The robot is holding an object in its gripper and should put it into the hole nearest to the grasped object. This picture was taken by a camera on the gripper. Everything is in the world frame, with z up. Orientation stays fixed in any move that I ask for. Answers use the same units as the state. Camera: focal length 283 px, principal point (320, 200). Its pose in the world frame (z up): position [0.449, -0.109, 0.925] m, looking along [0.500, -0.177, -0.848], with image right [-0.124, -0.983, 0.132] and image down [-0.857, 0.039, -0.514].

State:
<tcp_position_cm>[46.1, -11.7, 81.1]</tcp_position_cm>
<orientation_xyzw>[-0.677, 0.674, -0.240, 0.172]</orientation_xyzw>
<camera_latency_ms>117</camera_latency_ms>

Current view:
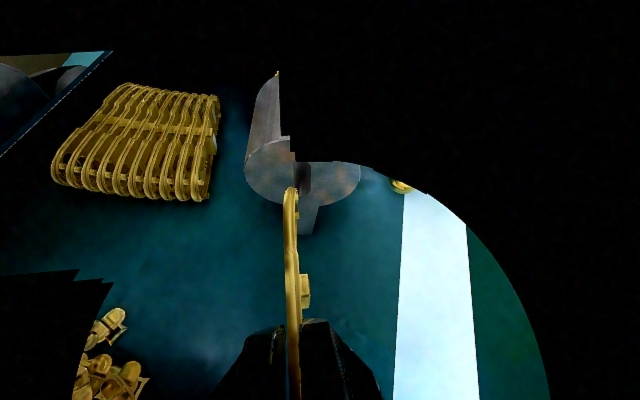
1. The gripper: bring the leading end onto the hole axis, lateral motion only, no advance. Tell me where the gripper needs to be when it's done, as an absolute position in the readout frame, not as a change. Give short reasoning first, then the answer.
Now at [46.1, -11.7, 81.1]
Move by [-0.1, -0.5, -0.8]
x: 46.1 - 0.1 = 46.0
y: -11.7 - 0.5 = -12.2
z: 81.1 - 0.8 = 80.3
So: [46.0, -12.2, 80.3]

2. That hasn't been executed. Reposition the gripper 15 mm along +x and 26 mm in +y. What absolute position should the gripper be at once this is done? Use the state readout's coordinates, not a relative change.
[47.6, -9.1, 81.1]
